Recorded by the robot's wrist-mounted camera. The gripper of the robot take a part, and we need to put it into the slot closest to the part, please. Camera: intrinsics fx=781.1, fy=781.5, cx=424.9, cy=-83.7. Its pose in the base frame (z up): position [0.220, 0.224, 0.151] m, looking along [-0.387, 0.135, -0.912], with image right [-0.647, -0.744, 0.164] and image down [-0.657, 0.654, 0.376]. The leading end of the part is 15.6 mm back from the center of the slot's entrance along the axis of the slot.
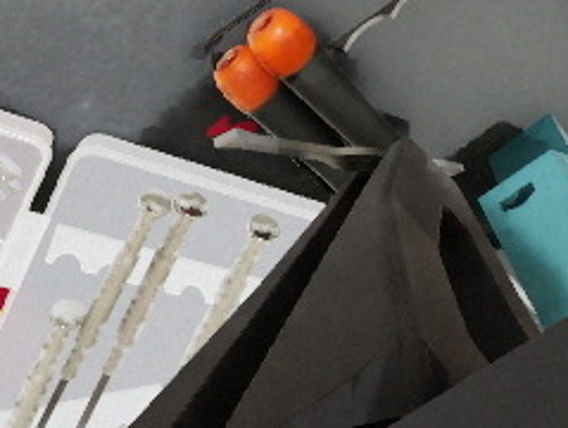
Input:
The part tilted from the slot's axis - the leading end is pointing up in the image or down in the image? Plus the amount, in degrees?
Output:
Up, 1°
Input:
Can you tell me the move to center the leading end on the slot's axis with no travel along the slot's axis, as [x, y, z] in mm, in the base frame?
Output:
[-4.0, -4.3, 6.2]
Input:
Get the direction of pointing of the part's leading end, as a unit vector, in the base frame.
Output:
[-0.84, -0.01, -0.54]
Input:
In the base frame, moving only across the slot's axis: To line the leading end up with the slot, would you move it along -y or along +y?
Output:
-y
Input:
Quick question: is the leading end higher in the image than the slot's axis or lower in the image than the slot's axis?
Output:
Higher
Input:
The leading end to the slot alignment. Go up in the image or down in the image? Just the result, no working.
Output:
Down
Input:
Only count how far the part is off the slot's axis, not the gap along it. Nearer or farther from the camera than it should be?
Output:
farther
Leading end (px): (449, 174)
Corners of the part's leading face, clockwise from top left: (433, 177), (464, 164), (466, 170), (435, 183)
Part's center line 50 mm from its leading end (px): (292, 148)
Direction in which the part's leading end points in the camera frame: [0.46, 0.34, 0.82]
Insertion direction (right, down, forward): [0.46, 0.35, 0.82]
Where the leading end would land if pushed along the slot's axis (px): (482, 180)
